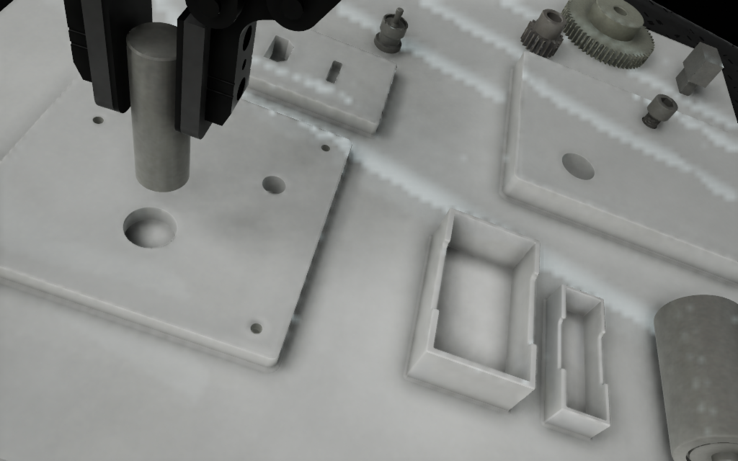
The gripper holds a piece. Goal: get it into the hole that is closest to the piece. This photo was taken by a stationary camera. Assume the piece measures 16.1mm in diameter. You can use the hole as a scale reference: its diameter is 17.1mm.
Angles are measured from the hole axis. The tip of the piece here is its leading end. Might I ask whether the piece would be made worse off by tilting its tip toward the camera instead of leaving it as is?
Yes
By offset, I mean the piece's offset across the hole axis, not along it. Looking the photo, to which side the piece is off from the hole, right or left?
Right
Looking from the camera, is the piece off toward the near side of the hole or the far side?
Far side
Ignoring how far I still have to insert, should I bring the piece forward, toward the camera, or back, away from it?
I should bring it forward.
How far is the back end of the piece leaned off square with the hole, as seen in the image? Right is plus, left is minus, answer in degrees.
-3.0°
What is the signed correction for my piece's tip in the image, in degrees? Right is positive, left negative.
-3.0°
